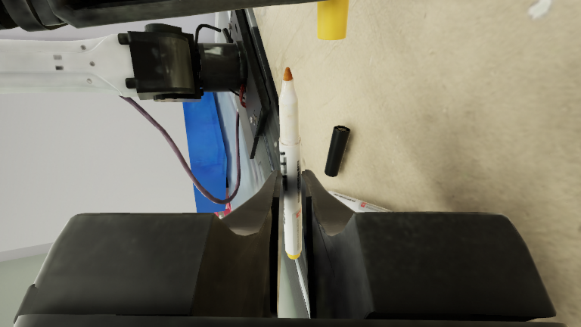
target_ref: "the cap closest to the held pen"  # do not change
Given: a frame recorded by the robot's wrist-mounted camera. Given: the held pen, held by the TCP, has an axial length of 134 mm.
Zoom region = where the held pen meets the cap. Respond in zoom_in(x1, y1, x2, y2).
zoom_in(180, 0, 410, 230)
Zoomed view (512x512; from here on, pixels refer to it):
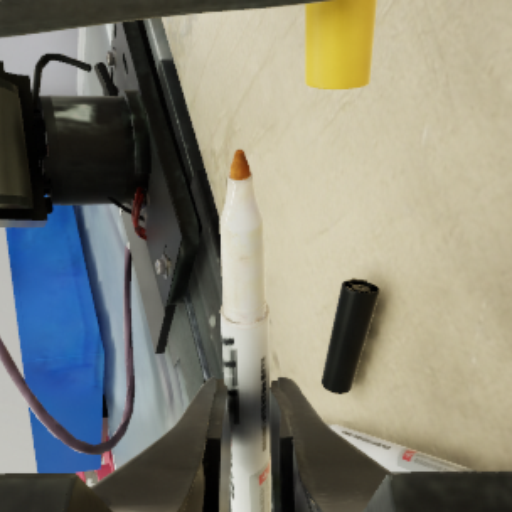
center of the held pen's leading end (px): (239, 149)
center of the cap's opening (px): (337, 83)
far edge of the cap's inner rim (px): (335, 77)
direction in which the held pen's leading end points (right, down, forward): [-0.02, -0.73, -0.69]
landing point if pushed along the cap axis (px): (237, 97)
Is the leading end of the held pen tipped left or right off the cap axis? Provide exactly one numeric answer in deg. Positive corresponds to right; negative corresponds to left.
1
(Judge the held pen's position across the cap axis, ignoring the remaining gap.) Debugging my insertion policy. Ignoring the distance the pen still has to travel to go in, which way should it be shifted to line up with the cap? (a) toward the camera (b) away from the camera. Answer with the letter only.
b
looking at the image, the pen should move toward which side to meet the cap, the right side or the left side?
the right side
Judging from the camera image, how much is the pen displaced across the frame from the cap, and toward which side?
16 mm toward the left
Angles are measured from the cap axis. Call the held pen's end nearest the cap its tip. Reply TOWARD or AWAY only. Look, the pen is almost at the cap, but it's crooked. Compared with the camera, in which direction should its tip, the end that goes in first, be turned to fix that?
AWAY
